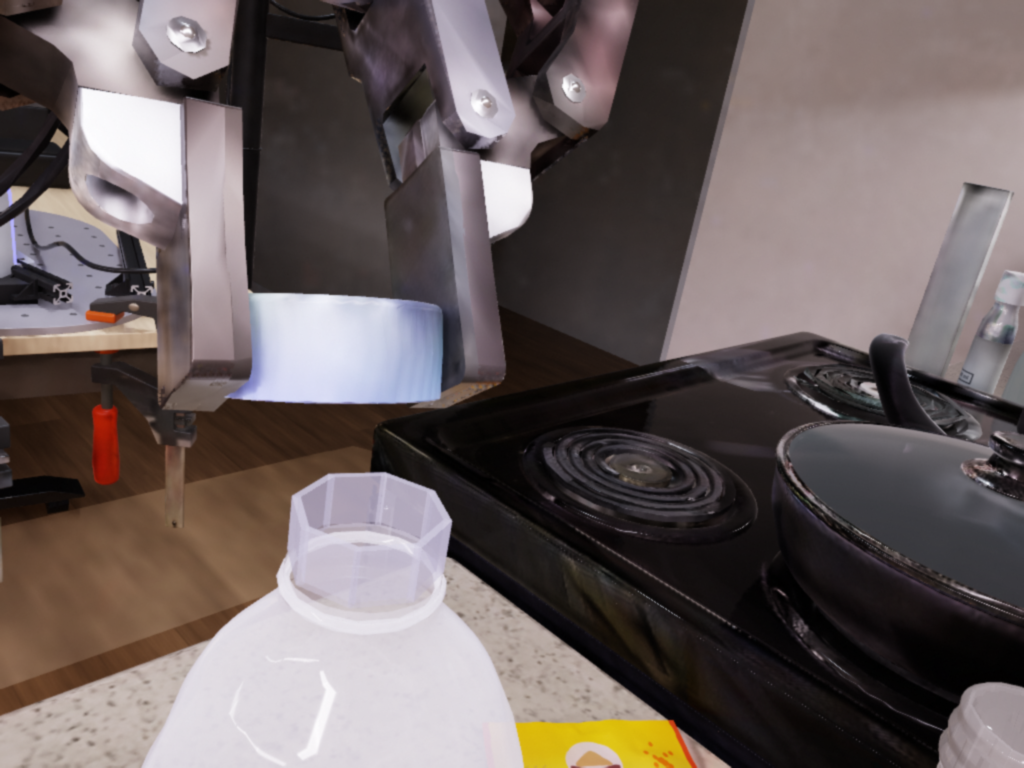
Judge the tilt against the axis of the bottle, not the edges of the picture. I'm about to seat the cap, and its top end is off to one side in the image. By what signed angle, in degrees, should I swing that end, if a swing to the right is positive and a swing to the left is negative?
5°
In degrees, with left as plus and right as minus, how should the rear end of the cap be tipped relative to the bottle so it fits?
-5°
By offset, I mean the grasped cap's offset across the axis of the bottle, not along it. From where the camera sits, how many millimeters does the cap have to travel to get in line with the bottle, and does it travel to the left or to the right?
8.9 mm, to the right
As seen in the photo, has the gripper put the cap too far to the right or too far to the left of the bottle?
It has put it too far to the left.
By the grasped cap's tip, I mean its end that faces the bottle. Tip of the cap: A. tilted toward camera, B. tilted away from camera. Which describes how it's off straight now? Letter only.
A
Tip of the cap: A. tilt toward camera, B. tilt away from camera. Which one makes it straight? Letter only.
B
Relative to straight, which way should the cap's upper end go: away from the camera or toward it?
Its upper end should go toward the camera.
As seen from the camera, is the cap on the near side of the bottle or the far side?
near
